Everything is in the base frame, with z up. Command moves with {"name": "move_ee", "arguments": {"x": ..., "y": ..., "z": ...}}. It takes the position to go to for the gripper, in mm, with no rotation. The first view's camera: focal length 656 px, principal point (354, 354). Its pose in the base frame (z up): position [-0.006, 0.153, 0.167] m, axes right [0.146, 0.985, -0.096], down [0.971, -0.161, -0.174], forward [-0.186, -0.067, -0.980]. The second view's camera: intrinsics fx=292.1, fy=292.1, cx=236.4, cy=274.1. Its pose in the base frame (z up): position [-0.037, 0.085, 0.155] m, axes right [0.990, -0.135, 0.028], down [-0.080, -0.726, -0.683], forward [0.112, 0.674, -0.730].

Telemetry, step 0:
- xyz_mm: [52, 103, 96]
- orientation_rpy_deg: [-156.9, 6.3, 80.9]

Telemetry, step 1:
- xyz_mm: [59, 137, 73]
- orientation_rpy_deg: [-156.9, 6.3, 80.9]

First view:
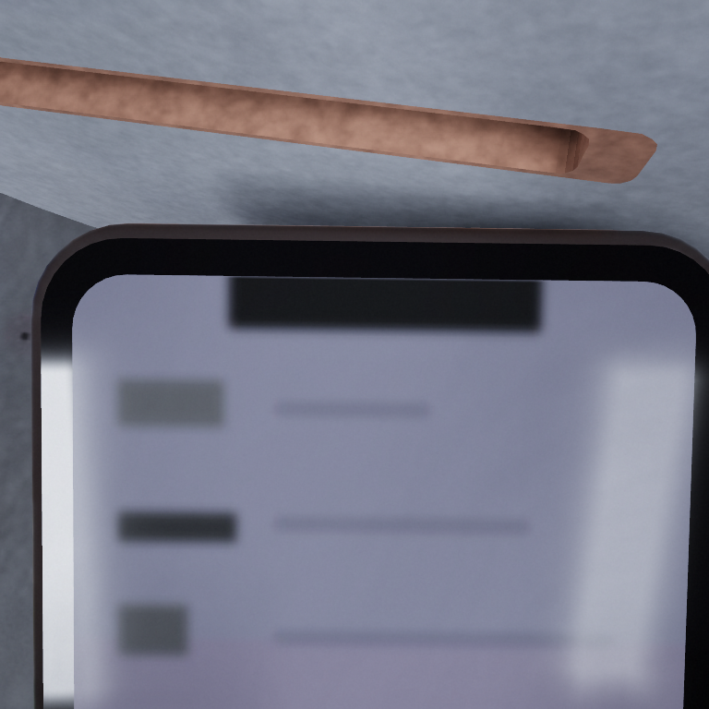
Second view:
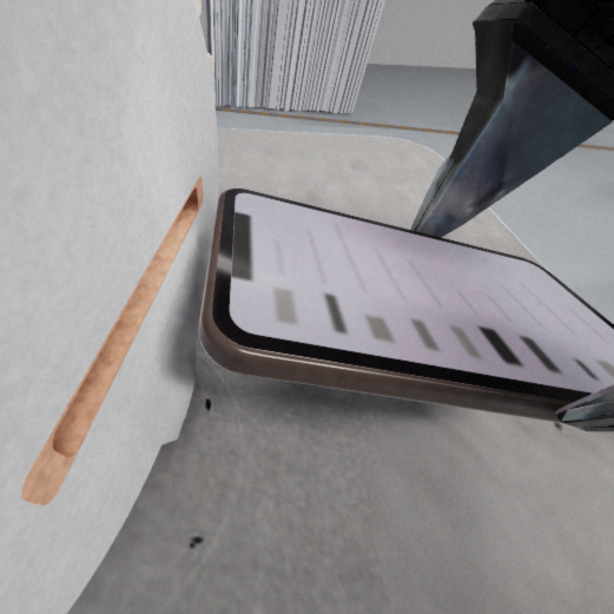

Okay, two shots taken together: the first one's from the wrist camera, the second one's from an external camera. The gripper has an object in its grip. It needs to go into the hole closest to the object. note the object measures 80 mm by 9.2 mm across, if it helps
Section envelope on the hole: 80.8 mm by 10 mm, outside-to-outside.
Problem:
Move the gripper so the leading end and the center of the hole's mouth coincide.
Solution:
{"name": "move_ee", "arguments": {"x": 43, "y": 122, "z": 77}}
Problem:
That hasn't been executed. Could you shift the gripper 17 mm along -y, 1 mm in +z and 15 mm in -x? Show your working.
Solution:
Now at [59, 137, 73]
Move by [-15, -17, 1]
x: 59 - 15 = 44
y: 137 - 17 = 120
z: 73 + 1 = 74
Answer: {"name": "move_ee", "arguments": {"x": 44, "y": 120, "z": 74}}
